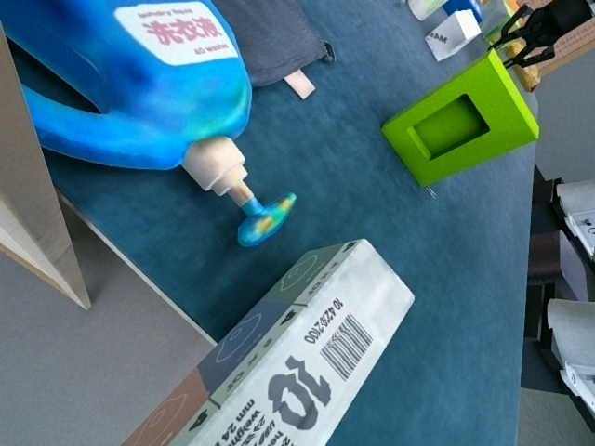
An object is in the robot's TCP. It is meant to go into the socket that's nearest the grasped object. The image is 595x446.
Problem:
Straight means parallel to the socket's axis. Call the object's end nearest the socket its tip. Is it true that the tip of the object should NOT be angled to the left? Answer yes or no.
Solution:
no
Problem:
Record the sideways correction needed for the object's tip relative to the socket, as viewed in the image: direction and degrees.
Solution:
Left, 7°
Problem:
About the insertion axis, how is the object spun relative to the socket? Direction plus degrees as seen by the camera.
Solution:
CCW 2°
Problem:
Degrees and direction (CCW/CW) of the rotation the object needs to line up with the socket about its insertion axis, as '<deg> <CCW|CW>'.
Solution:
2 CW
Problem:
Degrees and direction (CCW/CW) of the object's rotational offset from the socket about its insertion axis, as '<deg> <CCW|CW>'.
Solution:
2 CCW
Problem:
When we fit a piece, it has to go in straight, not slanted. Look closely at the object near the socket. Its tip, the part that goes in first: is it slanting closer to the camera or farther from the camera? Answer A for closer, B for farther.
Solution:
A
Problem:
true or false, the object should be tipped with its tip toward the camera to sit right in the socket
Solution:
false
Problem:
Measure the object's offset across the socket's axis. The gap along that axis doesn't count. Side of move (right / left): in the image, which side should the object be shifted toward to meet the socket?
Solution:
Right
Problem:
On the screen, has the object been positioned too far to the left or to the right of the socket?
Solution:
It has been positioned too far to the left.
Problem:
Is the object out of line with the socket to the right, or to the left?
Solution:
left
